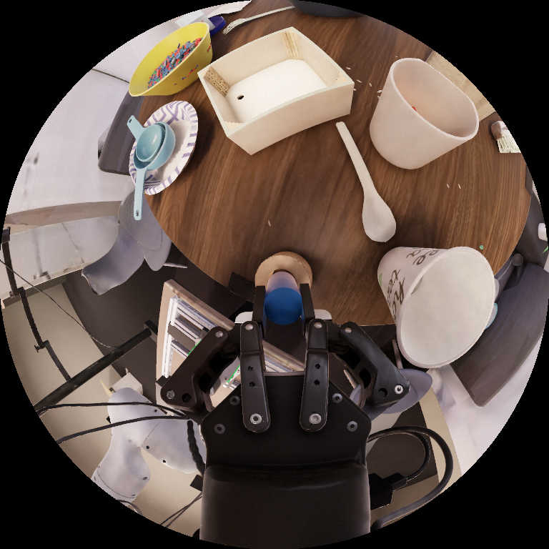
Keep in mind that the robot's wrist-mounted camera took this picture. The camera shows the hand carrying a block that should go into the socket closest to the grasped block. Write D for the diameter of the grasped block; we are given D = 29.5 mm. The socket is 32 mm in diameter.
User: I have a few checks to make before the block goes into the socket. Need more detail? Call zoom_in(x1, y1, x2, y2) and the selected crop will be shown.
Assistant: zoom_in(210, 230, 310, 330)
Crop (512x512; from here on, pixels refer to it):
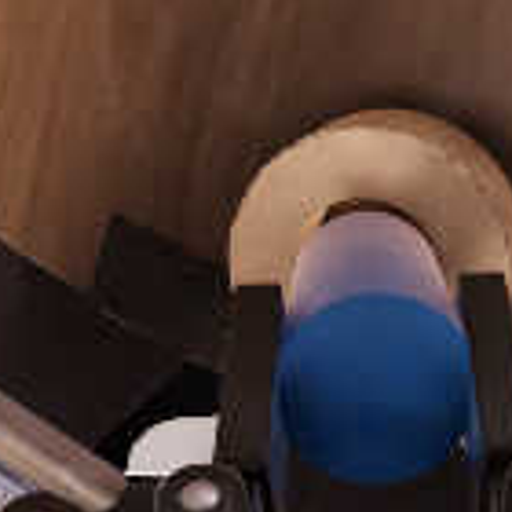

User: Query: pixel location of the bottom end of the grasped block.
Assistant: [366, 283]

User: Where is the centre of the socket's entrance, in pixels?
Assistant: [365, 273]

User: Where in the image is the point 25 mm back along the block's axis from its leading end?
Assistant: [369, 320]

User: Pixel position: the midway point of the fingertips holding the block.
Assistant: [372, 323]

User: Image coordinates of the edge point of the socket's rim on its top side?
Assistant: [366, 198]

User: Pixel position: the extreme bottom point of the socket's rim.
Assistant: [364, 345]

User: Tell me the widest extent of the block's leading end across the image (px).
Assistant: 146 px

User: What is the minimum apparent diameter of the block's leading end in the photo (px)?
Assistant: 140 px

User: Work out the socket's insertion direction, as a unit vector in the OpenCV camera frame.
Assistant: [0.27, -0.25, 0.93]

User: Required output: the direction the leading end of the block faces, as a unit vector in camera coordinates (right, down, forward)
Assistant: [0.01, -0.21, 0.98]

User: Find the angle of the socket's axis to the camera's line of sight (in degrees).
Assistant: 22°

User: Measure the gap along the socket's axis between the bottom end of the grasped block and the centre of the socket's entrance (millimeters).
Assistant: 6.4 mm

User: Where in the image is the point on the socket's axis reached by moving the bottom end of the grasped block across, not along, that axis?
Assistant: [358, 283]

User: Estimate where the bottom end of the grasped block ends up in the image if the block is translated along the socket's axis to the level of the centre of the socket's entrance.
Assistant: [373, 273]

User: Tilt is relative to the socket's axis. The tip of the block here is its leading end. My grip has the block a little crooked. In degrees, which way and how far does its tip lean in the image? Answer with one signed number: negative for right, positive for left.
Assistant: 15°

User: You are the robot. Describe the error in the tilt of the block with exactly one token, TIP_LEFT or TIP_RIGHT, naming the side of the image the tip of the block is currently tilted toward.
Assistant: TIP_LEFT

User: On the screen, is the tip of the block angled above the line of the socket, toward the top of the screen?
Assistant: No

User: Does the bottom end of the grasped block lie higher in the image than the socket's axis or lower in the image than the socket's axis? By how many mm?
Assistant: higher, 0.1 mm
